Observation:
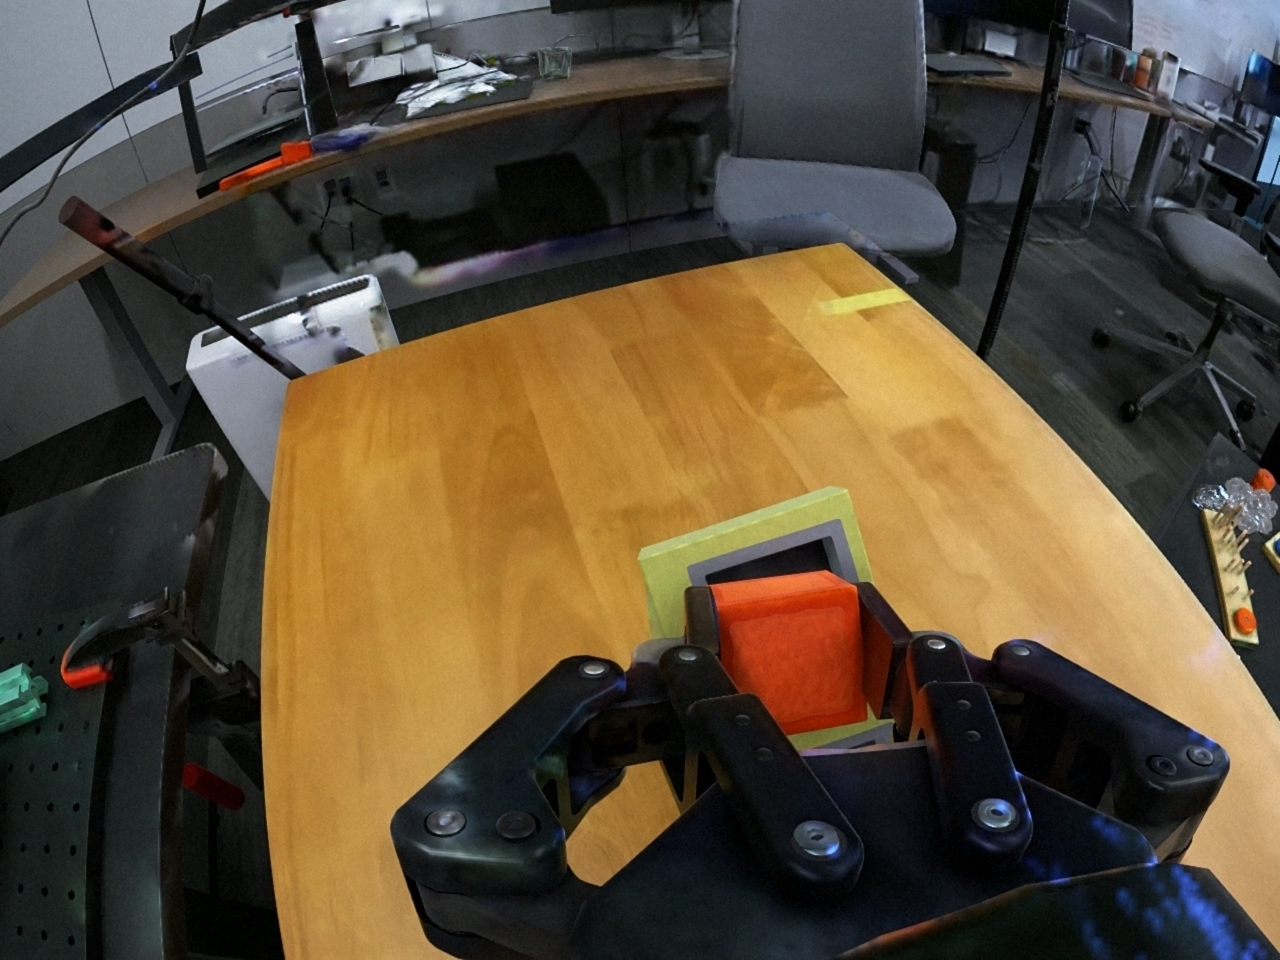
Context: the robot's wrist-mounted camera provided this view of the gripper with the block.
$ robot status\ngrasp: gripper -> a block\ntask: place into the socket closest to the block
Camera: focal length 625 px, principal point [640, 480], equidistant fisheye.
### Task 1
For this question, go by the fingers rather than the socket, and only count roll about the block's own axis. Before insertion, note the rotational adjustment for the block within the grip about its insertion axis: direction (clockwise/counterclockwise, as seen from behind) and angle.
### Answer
Clockwise, 8°
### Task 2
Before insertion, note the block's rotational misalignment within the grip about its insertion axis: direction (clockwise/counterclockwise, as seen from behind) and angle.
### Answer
Counterclockwise, 8°
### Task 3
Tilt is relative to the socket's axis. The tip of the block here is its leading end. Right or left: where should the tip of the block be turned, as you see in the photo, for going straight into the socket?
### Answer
right
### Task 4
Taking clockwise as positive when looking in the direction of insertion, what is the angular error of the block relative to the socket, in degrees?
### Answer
11°
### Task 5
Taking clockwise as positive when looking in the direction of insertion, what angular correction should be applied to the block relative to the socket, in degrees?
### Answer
-11°
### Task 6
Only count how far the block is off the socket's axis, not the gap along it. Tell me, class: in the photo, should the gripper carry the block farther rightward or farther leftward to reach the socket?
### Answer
It should carry it farther rightward.
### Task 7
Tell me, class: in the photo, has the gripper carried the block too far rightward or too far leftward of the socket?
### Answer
It has carried it too far leftward.
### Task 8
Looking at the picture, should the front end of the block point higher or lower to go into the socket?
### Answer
higher
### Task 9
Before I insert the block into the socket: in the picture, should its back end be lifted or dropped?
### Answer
Dropped
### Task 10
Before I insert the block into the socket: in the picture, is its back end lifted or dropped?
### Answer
Lifted
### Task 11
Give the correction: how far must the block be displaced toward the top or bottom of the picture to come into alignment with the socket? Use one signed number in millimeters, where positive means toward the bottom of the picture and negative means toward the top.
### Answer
-3.7 mm
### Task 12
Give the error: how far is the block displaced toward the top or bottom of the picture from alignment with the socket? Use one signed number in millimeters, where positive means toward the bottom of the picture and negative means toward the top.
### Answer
+3.7 mm
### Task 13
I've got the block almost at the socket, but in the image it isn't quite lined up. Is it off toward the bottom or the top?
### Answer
bottom
